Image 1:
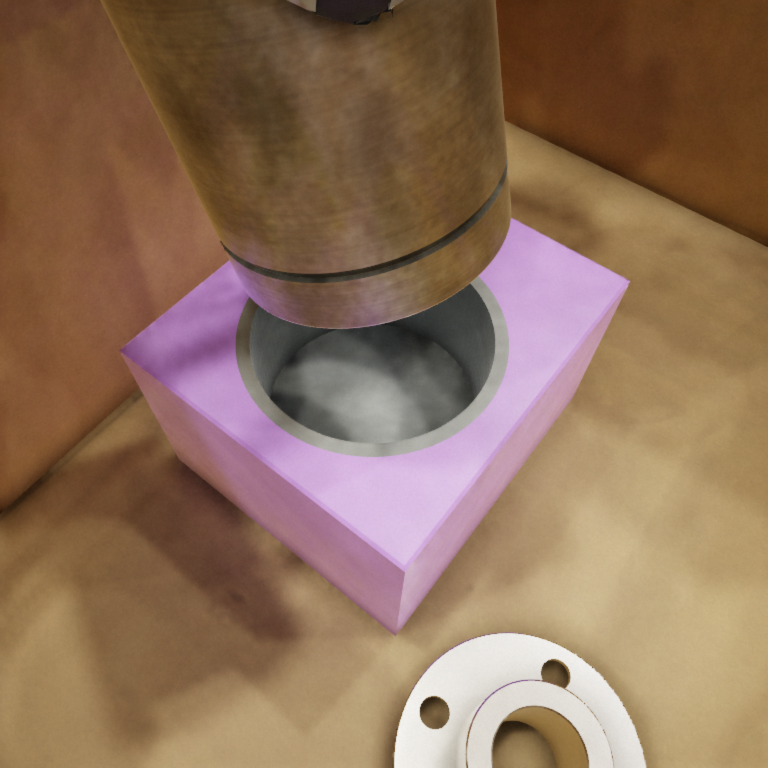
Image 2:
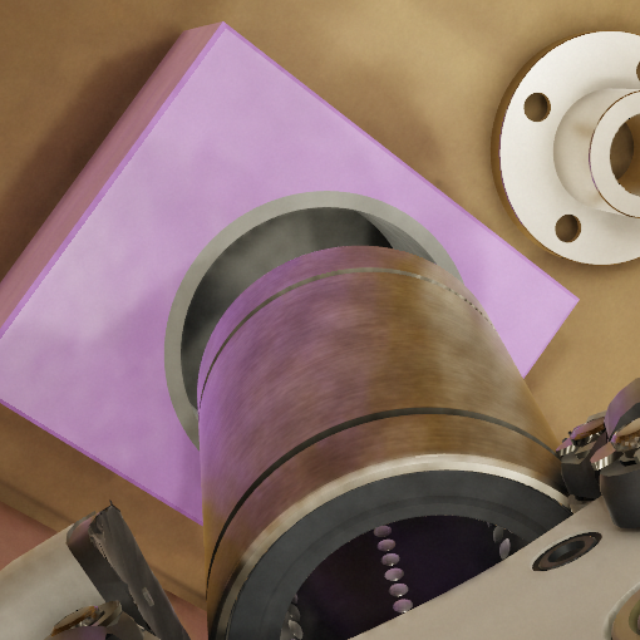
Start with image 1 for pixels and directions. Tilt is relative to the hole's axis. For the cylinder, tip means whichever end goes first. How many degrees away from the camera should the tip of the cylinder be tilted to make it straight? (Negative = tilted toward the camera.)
7°
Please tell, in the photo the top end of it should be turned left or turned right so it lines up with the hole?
right
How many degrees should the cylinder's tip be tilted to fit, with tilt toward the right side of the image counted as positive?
-13°
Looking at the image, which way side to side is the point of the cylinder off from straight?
Right
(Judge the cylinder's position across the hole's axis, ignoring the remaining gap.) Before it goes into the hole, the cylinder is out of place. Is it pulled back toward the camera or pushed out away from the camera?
Pushed out
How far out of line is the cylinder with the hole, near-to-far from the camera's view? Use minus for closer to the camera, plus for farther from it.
+2.2 mm
